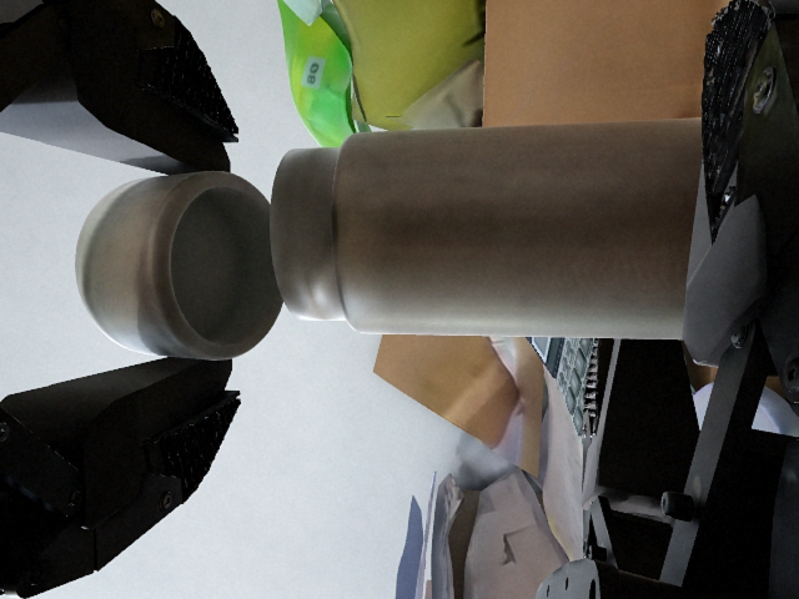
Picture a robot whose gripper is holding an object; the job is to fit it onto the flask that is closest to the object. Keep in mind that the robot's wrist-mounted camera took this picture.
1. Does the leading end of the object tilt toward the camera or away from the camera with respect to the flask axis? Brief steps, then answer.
Leading end at [235, 266]
30 mm back along its center line: [168, 266]
If it were straight, that would be at [152, 267]
The difference has a component of 13.3 px away from the camera
At about 1.82 px/mm, that's 13.3 / 1.82 = 7.3 mm
Its rear end leans asin(7.3 / 30) = 14° that way, so its leading end points toward the camera
So: toward

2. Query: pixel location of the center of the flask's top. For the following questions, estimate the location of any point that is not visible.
[302, 236]

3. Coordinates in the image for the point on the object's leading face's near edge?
[157, 270]

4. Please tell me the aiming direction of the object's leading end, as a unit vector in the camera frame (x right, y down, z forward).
[0.92, 0.03, -0.38]

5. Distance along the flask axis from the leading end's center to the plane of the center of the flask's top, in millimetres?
23.3 mm

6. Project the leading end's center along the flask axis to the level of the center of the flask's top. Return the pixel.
[303, 265]
